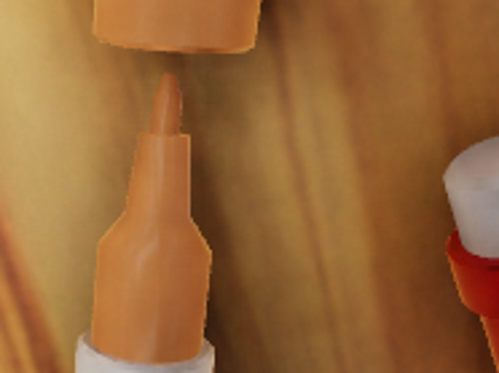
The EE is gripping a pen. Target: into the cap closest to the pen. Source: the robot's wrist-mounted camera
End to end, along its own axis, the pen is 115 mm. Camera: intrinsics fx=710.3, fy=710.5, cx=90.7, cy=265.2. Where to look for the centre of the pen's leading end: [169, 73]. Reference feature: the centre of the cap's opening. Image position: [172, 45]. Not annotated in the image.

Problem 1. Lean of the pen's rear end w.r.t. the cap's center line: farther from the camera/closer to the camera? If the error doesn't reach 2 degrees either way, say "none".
closer
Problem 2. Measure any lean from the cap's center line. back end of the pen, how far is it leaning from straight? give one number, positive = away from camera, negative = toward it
-6°
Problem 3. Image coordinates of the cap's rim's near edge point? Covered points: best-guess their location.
[172, 51]
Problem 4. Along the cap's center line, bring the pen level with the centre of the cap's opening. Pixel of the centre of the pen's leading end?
[172, 43]
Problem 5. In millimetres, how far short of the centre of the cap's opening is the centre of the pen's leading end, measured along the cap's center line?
2.4 mm
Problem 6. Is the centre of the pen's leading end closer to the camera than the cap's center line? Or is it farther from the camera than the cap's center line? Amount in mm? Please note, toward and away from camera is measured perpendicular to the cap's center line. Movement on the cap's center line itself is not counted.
Can't tell exactly from this view: probably between 4.0 mm closer and 8.0 mm farther. A closer look or another angle would help.
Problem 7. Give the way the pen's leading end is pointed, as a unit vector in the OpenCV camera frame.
[0.06, -0.96, -0.27]
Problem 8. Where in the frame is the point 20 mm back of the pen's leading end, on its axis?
[149, 300]
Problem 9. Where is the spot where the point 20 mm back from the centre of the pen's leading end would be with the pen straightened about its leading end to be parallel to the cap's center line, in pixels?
[149, 292]
